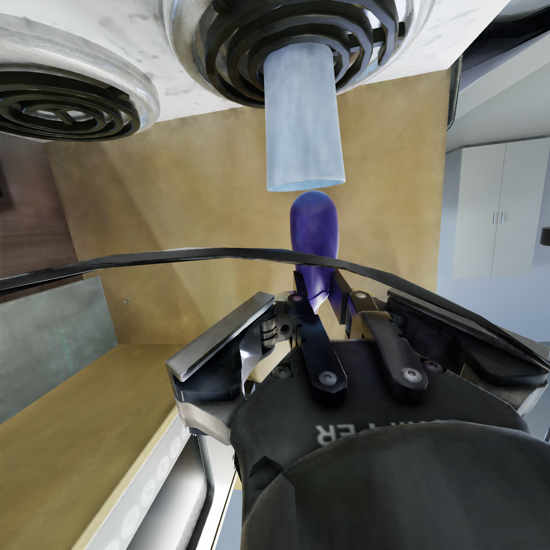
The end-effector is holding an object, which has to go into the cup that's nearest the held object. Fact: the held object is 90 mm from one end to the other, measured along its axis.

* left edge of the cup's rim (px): x=268, y=190
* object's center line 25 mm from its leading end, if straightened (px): x=313, y=230
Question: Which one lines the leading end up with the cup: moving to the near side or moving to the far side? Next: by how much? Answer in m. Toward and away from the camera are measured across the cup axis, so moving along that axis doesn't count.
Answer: Can't tell exactly from this view: somewhere between 0.017 m to the near side and 0.009 m to the far side. A closer look or another angle would help.
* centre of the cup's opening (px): x=305, y=186
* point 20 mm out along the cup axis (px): x=307, y=218
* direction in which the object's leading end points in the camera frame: [-0.10, -0.95, -0.31]
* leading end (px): x=311, y=190
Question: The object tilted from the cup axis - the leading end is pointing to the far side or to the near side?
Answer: near side
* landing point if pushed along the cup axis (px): x=311, y=185
